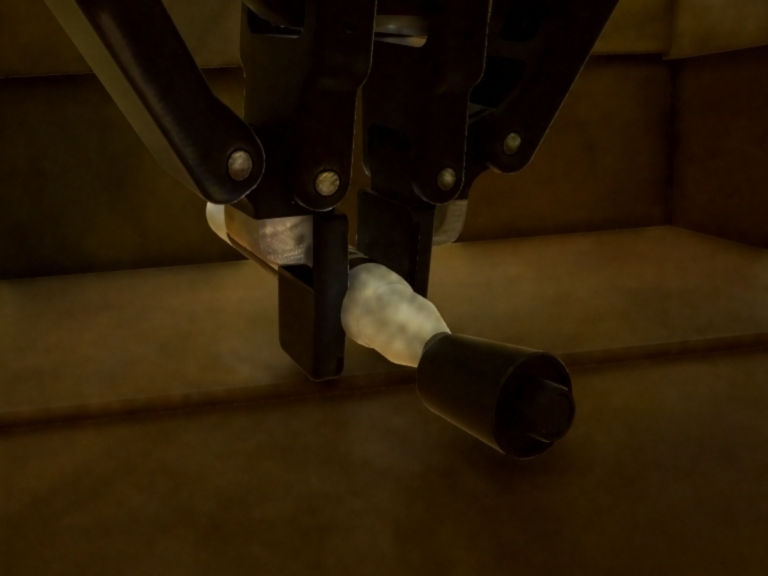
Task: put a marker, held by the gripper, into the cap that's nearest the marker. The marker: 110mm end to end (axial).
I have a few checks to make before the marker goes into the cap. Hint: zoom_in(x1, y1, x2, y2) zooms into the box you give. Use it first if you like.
zoom_in(310, 250, 540, 480)
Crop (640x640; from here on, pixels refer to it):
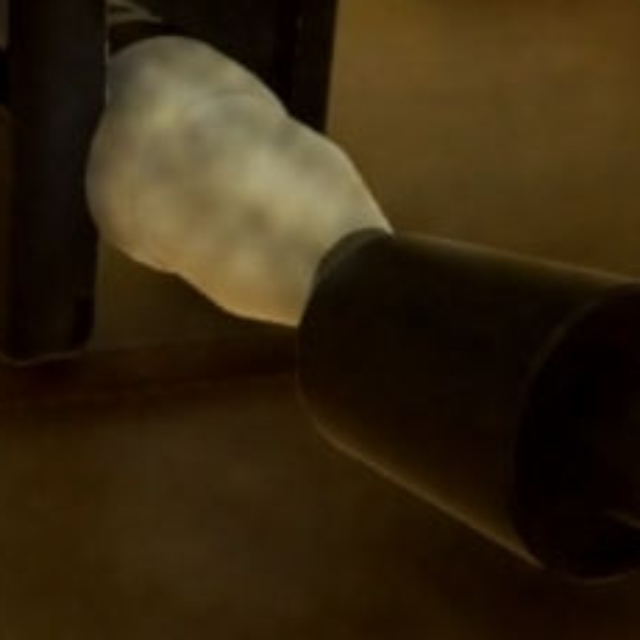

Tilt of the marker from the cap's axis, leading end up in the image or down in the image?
down

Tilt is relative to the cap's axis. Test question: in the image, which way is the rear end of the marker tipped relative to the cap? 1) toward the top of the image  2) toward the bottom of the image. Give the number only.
1

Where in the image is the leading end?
x=358, y=281

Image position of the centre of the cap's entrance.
x=385, y=342

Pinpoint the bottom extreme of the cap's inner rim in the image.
x=347, y=445

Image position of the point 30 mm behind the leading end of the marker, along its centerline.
x=144, y=132

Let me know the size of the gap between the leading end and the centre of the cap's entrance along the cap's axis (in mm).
4 mm

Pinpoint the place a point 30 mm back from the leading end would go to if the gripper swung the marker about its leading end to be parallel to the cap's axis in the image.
x=132, y=201

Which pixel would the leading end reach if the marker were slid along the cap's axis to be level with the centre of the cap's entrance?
x=390, y=292

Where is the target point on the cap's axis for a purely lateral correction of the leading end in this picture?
x=352, y=330

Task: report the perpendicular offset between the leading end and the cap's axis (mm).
3 mm
